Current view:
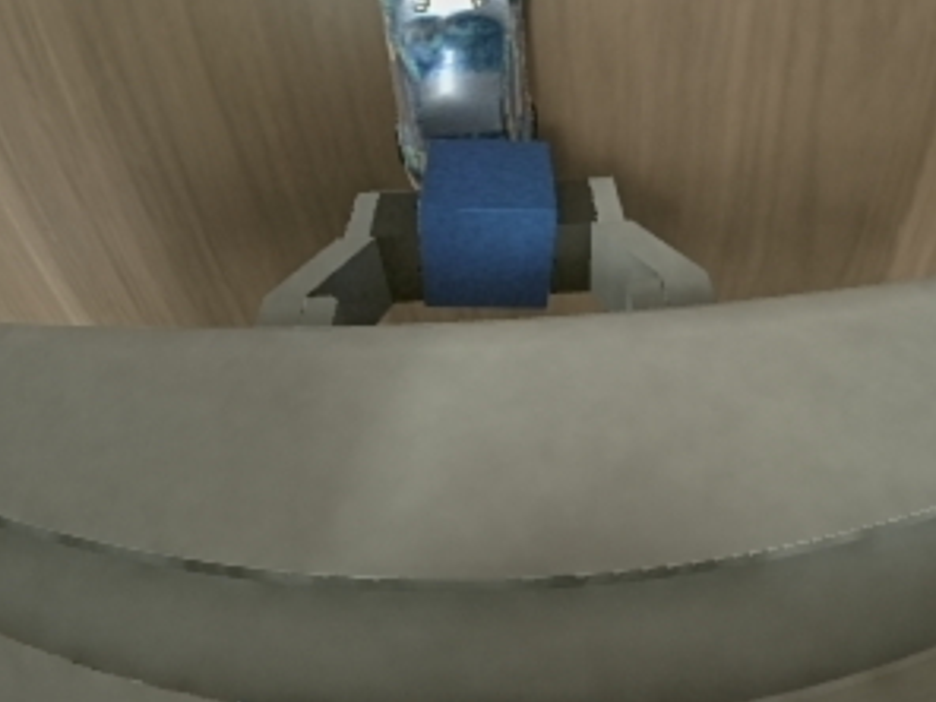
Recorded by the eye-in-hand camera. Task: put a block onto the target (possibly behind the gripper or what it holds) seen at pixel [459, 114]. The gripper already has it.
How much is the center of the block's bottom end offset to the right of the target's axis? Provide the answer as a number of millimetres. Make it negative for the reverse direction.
7

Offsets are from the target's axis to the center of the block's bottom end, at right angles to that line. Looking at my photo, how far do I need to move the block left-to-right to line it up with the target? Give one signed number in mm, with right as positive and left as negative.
-7 mm

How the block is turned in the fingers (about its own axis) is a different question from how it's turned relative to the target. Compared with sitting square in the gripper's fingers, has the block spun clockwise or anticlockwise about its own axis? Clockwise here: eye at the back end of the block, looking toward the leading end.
Clockwise

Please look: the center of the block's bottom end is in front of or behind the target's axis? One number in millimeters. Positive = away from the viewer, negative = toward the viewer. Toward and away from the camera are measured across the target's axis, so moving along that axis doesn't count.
17

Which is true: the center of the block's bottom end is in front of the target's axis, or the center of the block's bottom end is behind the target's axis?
Behind

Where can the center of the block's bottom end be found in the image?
(487, 187)

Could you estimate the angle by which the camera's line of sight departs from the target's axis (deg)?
28.1°

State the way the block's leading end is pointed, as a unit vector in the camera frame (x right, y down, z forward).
[0.00, -0.59, 0.81]

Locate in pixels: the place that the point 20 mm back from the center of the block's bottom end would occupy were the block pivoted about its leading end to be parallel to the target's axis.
(487, 246)

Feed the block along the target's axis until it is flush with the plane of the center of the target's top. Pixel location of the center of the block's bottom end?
(487, 180)

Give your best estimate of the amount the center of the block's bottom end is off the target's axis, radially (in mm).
18 mm
